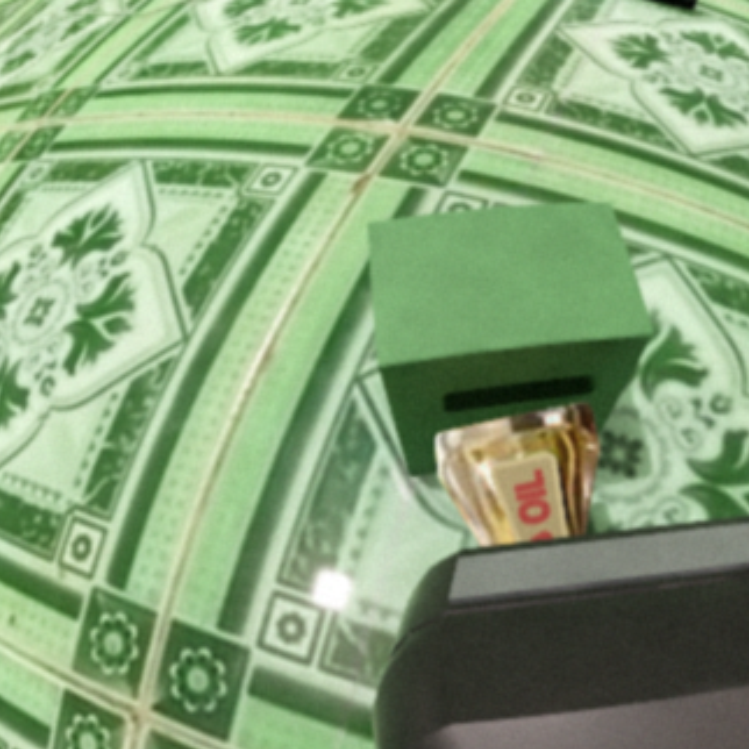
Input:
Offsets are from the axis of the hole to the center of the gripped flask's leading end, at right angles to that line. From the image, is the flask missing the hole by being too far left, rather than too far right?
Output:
Yes

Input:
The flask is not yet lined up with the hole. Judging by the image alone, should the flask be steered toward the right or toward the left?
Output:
Toward the right

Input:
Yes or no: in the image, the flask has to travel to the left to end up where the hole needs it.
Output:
No

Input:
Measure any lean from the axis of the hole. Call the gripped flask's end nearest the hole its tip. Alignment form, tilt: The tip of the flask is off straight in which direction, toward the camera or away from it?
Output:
The tip is off straight by 4° toward the camera.

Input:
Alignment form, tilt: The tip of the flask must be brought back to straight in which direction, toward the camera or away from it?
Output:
The tip must be brought back 4° away from the camera.

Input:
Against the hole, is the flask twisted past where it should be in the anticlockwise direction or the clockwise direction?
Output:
anticlockwise

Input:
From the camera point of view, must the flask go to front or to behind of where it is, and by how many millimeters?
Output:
To behind, 5.9 mm

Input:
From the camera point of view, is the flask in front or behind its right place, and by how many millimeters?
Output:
In front, 5.9 mm
